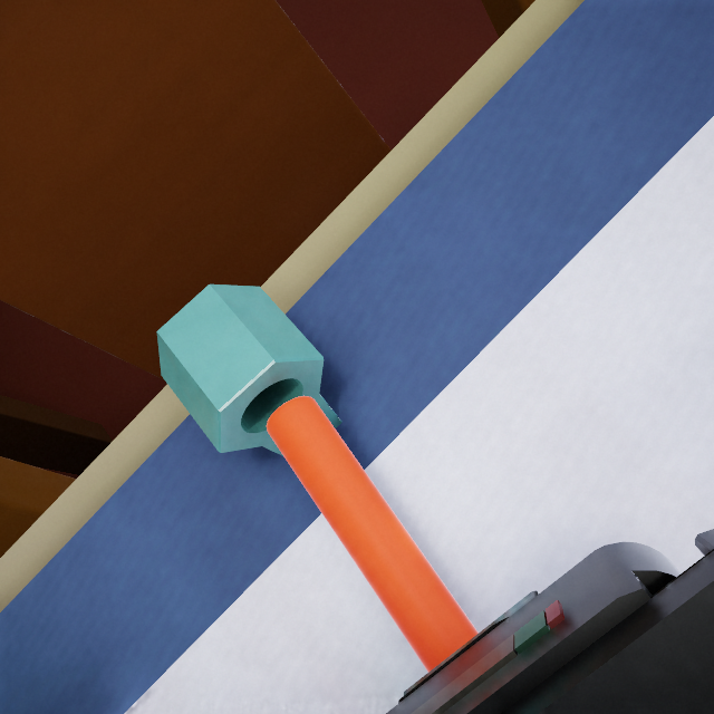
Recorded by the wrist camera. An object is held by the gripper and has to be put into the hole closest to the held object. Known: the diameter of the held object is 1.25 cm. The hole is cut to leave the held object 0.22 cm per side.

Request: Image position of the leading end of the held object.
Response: [289, 412]
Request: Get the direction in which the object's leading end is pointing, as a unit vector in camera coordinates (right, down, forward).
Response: [-0.55, -0.72, 0.42]
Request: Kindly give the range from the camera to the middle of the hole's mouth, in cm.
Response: 19.1 cm
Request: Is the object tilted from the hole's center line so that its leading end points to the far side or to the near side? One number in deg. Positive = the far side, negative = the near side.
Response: -3
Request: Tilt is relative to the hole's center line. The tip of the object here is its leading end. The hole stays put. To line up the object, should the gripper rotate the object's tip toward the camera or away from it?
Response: Rotate the tip 3° away from the camera.
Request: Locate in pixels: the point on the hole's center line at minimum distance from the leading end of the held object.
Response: [287, 423]
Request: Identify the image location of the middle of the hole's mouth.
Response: [272, 406]
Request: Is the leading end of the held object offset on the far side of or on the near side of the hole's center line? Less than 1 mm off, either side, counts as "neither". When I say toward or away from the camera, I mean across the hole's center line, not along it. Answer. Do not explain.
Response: Near side
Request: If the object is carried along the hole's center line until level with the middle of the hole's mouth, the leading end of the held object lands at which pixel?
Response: [274, 395]
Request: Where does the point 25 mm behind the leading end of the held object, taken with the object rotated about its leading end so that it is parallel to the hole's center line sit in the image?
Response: [357, 494]
